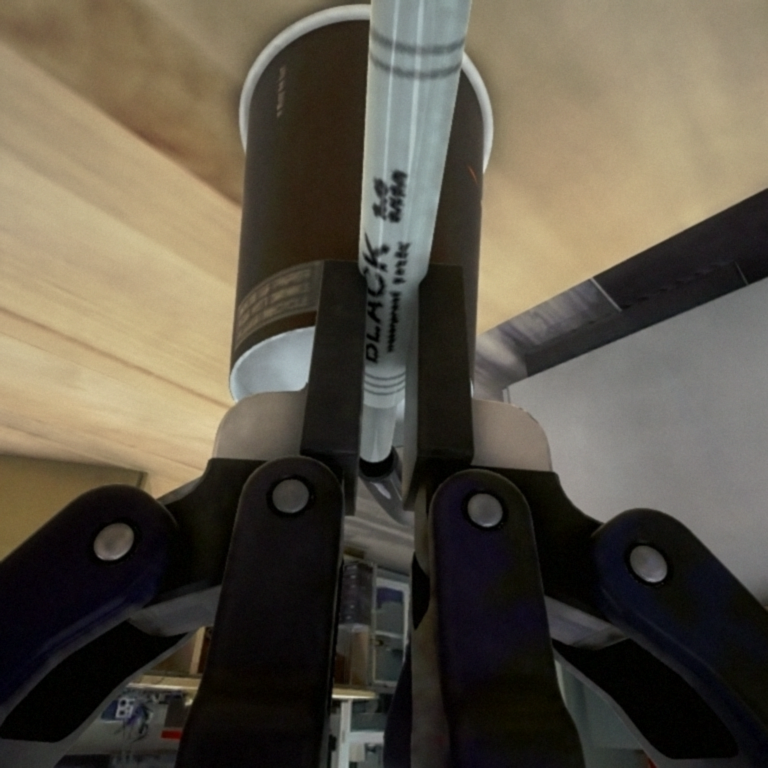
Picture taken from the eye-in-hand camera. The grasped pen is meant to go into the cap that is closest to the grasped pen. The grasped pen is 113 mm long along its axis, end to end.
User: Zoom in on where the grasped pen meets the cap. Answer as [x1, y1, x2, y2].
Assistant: [280, 350, 430, 500]
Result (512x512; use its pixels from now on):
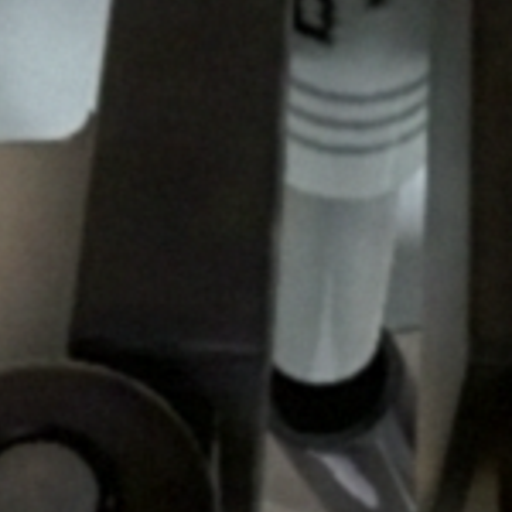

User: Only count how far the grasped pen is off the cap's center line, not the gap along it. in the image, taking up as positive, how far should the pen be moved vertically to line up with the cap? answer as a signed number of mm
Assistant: +1.7 mm

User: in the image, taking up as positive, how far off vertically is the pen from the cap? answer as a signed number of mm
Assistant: -1.7 mm

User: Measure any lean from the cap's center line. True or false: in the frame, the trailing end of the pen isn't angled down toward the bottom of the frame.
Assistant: True

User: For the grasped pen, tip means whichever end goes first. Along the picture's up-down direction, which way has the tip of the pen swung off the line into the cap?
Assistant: Downward

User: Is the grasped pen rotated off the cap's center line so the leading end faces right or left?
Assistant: Left

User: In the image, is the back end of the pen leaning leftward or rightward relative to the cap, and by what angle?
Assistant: Rightward, 19°

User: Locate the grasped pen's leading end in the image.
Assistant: [319, 329]

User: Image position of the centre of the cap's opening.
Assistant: [325, 375]

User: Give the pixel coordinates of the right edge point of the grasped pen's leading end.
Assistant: [379, 332]

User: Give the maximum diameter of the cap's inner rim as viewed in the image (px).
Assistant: 129 px

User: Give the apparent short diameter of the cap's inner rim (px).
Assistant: 111 px

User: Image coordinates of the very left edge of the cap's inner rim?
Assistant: [264, 382]

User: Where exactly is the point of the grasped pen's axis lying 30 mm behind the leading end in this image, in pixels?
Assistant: [345, 88]

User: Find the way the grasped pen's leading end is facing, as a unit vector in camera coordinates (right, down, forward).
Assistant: [-0.07, 0.59, 0.80]

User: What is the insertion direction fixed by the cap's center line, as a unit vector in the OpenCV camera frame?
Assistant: [0.25, 0.53, 0.81]

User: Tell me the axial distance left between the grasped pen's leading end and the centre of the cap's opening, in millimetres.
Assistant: 11.2 mm

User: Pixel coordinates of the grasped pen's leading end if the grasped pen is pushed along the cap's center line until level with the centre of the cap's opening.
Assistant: [357, 391]

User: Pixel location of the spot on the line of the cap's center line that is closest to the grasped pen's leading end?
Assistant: [286, 313]

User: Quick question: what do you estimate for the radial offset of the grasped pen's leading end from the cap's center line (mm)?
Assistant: 3.1 mm
